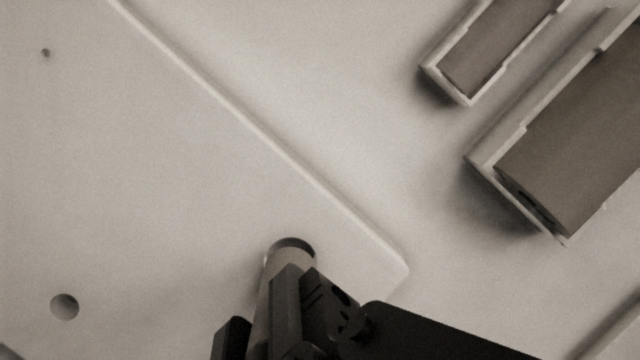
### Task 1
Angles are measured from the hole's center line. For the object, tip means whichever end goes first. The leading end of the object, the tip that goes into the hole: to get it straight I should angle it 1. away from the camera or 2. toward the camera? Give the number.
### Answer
1

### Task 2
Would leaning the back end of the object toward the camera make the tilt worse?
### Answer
No

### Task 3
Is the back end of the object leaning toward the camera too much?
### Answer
No
